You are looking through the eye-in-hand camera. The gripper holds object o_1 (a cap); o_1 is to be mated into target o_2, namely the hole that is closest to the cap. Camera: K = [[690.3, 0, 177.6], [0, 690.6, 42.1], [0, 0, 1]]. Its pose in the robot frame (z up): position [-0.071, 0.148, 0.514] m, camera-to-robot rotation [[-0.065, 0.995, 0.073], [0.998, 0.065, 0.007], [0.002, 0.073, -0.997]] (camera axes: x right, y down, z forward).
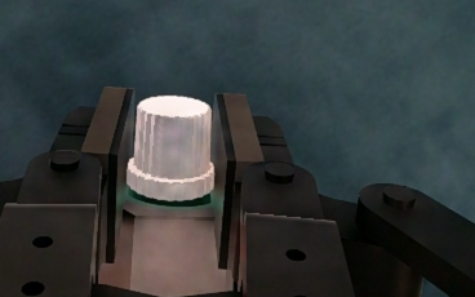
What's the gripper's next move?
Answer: Swing the cap's tail end 8° away from the camera, pivoting on its leading end. Move the cap 1 mm right and 5 mm away from the camera. Then guide it straight in.
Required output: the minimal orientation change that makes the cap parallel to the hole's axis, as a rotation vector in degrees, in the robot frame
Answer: [0, -8, -1]
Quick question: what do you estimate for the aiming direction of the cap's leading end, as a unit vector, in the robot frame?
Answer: [0.99, 0.01, -0.13]
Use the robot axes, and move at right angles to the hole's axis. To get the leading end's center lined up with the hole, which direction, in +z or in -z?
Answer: -z
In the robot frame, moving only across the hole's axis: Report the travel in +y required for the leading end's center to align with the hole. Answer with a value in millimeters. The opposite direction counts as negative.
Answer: 1
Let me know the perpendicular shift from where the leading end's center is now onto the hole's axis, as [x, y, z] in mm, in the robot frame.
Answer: [0.0, 0.6, -5.4]
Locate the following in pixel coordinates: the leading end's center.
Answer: x=170, y=183
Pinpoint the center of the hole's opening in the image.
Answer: x=172, y=192
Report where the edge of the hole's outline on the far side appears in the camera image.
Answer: x=173, y=179
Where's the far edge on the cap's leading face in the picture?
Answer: x=171, y=166
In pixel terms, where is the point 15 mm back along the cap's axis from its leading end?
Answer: x=174, y=116
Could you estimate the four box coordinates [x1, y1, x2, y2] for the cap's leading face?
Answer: [125, 166, 215, 202]
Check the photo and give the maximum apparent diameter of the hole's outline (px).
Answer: 92 px
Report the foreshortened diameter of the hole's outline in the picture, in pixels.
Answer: 27 px
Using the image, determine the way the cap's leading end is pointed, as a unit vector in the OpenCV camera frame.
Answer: [-0.05, 0.98, 0.20]
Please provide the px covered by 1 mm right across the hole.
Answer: 4.5
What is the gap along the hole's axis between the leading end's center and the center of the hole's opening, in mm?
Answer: 4 mm
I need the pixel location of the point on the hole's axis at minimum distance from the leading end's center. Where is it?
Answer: x=173, y=176
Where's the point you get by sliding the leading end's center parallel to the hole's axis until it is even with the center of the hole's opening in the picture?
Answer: x=169, y=199
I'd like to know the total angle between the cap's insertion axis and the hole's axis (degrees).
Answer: 8°
